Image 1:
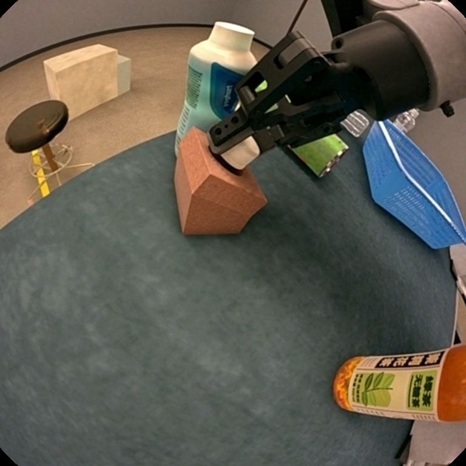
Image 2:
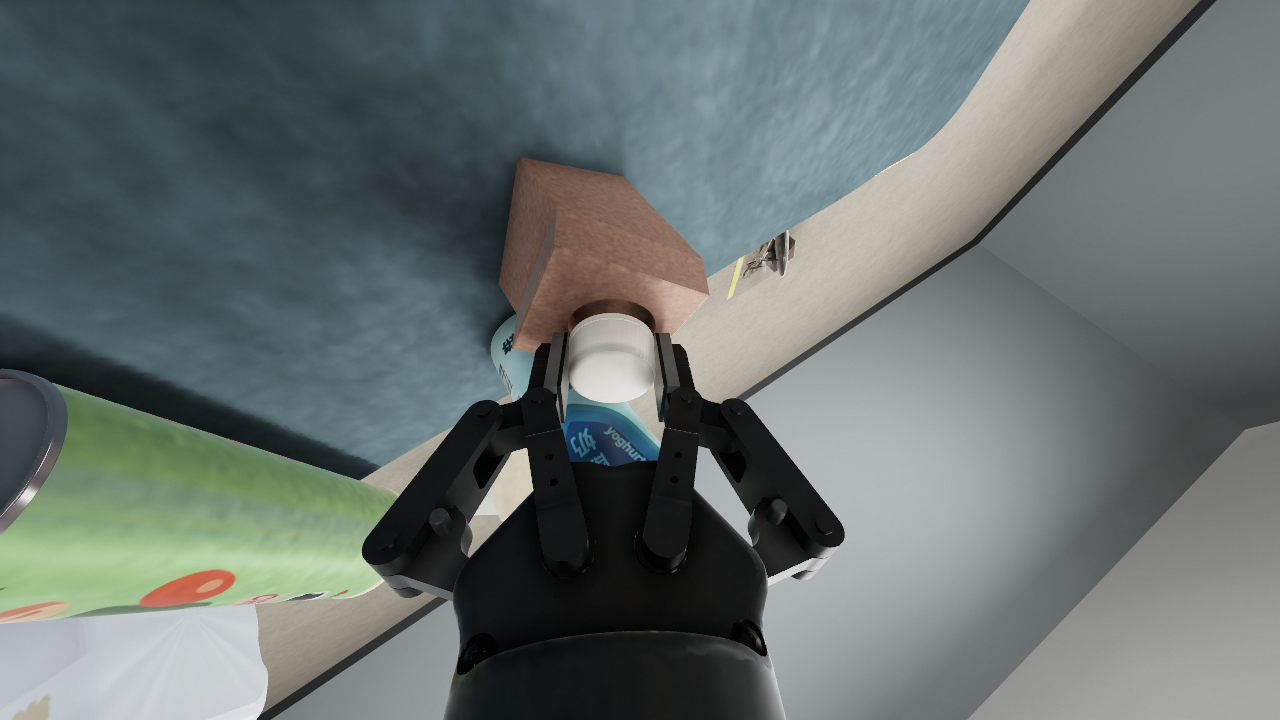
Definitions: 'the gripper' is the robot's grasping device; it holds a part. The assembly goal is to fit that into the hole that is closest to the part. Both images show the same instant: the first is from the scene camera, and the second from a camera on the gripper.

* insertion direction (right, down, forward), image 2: [-0.05, -0.84, 0.54]
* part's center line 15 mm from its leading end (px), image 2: (611, 368)
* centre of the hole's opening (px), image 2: (612, 328)
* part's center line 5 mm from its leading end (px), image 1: (232, 148)

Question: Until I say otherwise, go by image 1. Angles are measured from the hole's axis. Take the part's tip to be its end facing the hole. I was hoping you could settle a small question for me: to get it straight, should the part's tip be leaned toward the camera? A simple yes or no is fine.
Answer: Yes
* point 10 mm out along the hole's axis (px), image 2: (612, 345)
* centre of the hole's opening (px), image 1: (226, 159)

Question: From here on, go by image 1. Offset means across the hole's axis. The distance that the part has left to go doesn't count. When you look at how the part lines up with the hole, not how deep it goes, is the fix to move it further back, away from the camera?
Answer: No

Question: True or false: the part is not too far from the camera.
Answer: False
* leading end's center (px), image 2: (611, 344)
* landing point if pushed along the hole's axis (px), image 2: (611, 333)
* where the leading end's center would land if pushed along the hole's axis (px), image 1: (223, 156)
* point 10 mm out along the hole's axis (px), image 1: (233, 151)

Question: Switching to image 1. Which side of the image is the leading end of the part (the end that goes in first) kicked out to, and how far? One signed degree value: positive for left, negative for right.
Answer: 7°

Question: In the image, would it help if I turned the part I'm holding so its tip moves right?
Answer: Yes
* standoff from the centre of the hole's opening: 6.1 mm
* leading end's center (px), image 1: (228, 151)

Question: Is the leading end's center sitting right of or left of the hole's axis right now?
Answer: left

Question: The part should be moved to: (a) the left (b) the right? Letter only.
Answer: b
